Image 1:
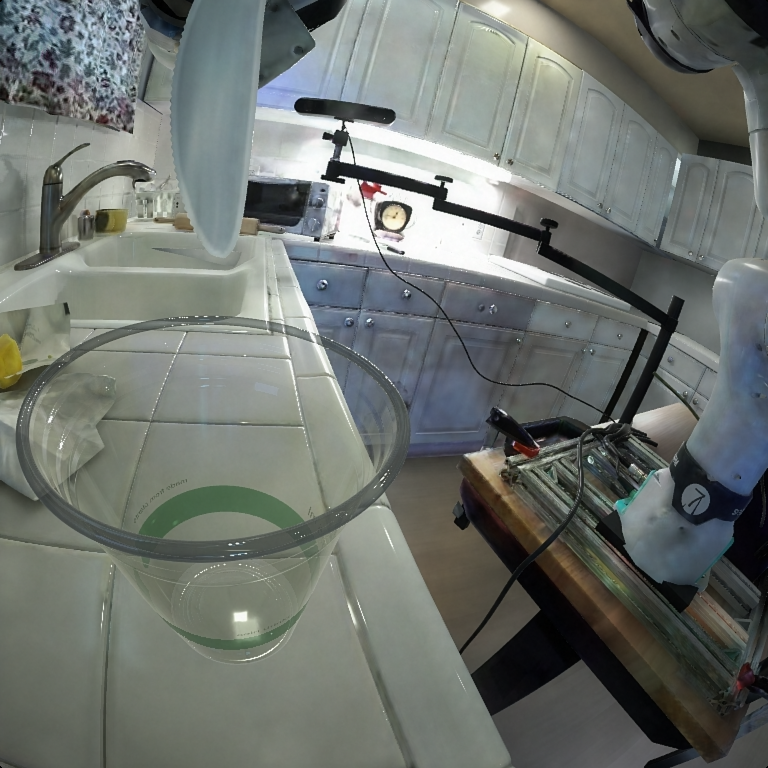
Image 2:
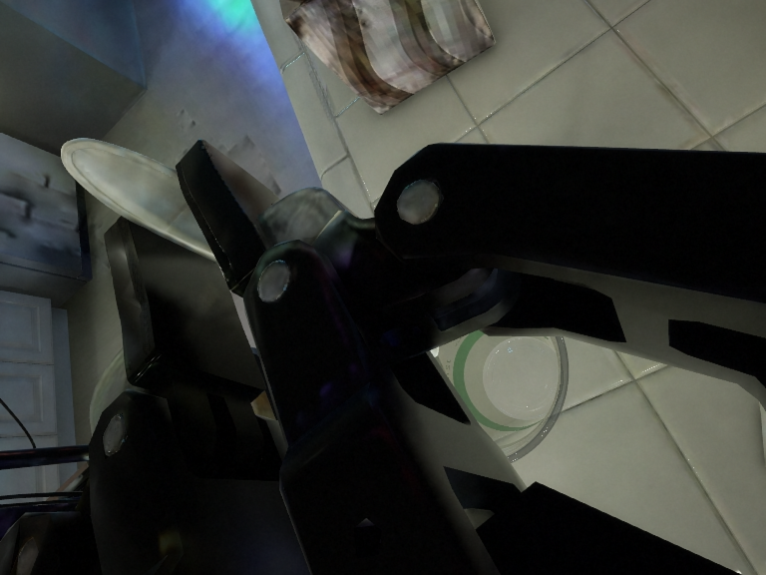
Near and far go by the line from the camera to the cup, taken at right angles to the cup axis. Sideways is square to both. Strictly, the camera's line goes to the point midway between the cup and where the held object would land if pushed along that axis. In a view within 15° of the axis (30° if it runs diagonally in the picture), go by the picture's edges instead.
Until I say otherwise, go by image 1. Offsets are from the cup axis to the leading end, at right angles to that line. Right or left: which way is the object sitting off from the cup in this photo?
right

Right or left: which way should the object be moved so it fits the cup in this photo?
left

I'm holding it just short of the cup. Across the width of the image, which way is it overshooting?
To the right.

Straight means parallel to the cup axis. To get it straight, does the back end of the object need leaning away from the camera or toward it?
Away from the camera

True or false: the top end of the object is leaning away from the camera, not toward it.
False

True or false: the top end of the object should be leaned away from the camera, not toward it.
True

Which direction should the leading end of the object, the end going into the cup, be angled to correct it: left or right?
left

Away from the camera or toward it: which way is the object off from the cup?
toward

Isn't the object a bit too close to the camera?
Yes

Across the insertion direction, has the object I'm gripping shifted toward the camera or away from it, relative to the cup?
It has shifted toward the camera.
